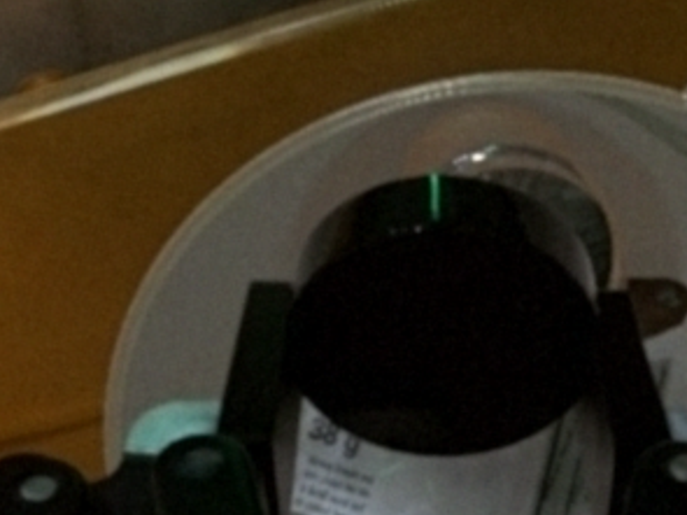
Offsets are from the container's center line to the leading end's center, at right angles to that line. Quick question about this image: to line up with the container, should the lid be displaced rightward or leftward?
It should be displaced rightward.

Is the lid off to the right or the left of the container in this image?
The left

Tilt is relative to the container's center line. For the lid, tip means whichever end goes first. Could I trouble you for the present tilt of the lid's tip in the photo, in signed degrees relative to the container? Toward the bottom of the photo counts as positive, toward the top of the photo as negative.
-25.2°

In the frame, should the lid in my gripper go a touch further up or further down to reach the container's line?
down

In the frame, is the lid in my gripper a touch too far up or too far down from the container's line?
up

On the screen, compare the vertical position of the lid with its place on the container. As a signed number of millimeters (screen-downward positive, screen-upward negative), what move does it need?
+6 mm
